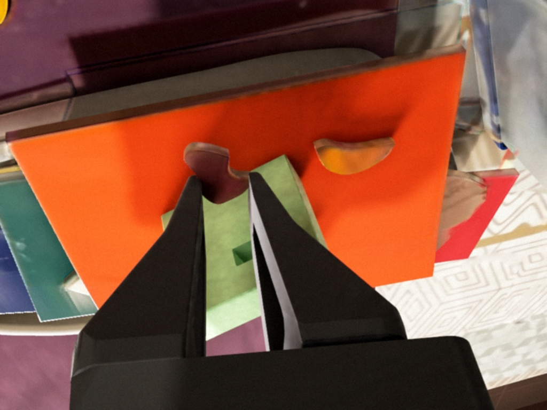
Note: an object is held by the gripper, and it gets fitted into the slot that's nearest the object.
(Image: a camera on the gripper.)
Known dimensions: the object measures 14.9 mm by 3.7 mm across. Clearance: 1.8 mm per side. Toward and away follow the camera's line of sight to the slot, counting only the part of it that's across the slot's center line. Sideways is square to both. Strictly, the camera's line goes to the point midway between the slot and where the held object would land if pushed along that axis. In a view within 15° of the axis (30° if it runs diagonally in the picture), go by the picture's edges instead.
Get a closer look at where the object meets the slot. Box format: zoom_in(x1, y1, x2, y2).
zoom_in(110, 100, 330, 320)
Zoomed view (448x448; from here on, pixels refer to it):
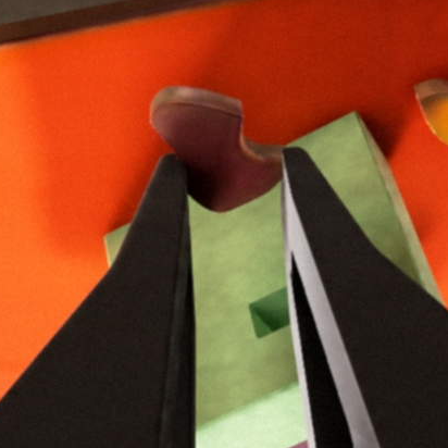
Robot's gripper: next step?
Tilt the object's back end 3° right and 10° to the near side, pivoting on its leading end. Turn it 4° counterclockwise, as seen from its back end. Shift the object 4.2 mm left and 2.7 mm to the far side. Then slide it straight in.
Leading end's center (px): (254, 192)
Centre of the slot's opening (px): (302, 298)
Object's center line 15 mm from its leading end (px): (195, 124)
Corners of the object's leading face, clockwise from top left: (218, 202), (289, 165), (291, 182), (219, 219)
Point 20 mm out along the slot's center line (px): (249, 232)
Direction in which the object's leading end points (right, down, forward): [0.49, 0.60, 0.63]
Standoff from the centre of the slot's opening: 28.9 mm
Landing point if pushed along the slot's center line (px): (331, 292)
